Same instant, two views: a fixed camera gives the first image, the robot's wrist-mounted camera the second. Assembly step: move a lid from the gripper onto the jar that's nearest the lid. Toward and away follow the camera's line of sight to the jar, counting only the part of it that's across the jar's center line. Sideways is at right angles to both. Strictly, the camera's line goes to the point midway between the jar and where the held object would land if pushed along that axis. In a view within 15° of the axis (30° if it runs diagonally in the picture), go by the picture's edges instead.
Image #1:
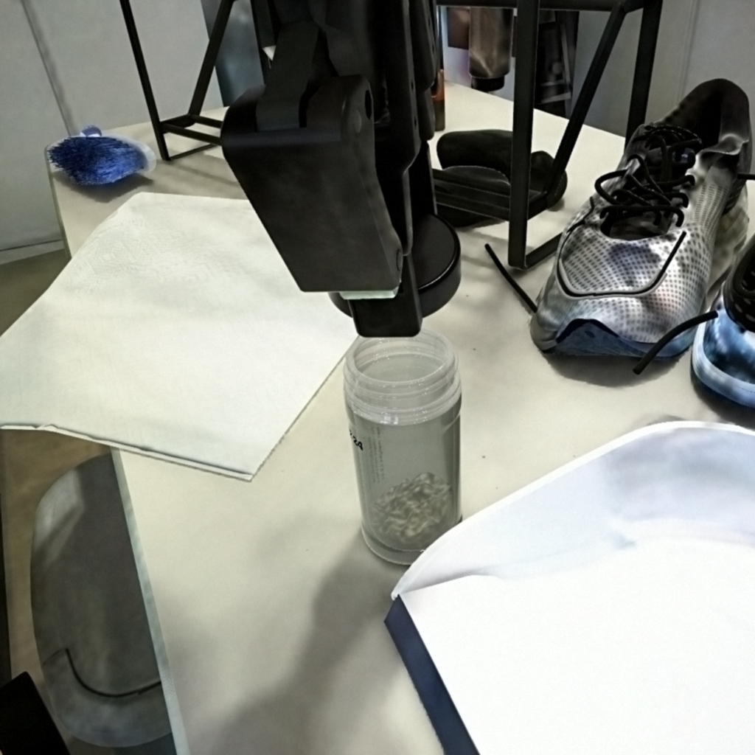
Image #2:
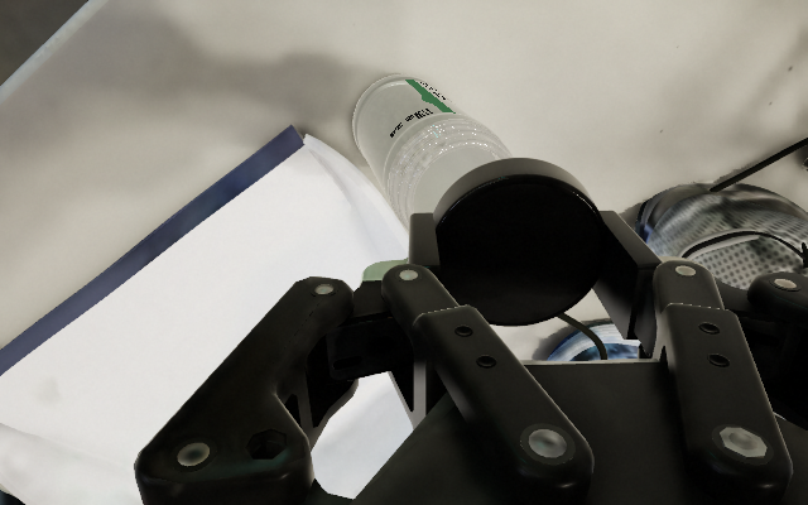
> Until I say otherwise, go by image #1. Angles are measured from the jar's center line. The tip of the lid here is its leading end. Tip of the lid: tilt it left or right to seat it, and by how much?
Left by 2°
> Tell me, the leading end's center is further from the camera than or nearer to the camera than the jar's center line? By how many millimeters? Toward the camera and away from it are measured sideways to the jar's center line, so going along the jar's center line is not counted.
4 mm further
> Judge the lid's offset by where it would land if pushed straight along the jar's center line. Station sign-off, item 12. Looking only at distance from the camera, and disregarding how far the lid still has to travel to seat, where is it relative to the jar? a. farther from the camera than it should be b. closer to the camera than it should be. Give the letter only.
a
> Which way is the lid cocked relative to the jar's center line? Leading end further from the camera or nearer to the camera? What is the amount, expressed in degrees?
15 degrees further
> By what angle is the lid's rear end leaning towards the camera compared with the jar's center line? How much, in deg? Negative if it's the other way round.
15
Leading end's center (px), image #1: (393, 275)
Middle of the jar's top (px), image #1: (399, 352)
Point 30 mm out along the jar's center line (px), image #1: (394, 284)
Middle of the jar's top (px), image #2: (465, 199)
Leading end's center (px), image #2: (511, 235)
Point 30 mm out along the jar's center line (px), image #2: (498, 238)
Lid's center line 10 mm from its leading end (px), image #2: (516, 252)
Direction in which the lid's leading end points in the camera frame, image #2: [0.03, -0.51, 0.86]
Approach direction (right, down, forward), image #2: [-0.24, -0.47, 0.85]
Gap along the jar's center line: 32 mm
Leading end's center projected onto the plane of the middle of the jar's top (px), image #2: (475, 195)
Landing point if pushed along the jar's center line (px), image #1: (398, 347)
